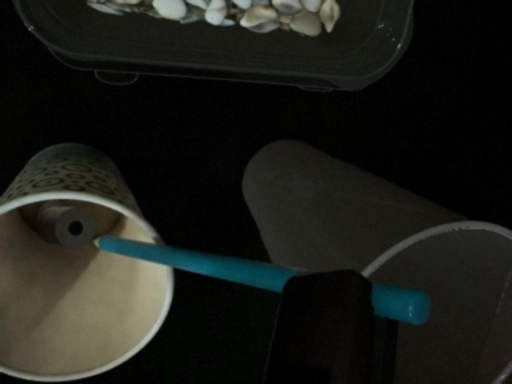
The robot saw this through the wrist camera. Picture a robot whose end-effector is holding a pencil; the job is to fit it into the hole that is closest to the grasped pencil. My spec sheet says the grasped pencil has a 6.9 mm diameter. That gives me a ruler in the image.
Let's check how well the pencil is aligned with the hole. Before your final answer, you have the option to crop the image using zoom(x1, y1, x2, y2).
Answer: zoom(30, 170, 130, 270)
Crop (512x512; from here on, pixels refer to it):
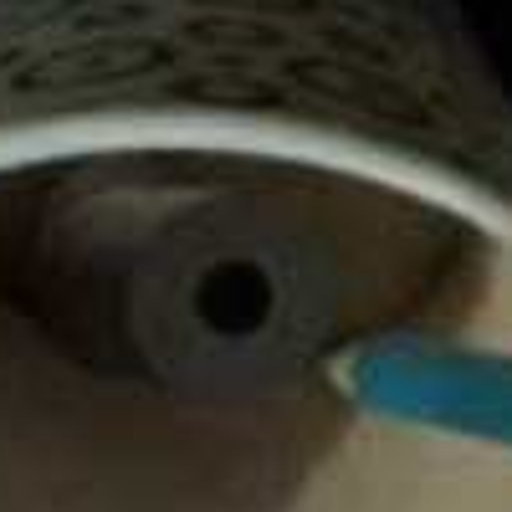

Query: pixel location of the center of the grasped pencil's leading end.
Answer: [326, 362]

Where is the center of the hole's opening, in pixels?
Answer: [234, 298]

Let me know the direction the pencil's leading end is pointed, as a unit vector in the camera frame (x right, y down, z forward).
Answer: [-0.62, 0.00, 0.79]

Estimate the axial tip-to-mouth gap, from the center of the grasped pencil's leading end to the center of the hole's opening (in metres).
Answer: 0.0328 m

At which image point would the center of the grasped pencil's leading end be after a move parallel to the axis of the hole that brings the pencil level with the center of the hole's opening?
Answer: [201, 341]

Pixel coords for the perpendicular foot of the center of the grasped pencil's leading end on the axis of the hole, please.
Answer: [362, 313]

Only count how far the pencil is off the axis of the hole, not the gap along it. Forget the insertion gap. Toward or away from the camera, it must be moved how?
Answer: Away from the camera

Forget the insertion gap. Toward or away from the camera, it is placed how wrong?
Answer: Too much toward the camera

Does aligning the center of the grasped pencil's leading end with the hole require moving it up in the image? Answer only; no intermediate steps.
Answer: Yes

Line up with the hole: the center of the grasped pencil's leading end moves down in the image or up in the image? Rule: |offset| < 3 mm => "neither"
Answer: Up

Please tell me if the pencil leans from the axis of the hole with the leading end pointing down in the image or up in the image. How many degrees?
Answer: Up, 1 deg

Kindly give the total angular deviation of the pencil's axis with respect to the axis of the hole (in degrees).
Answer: 1 deg
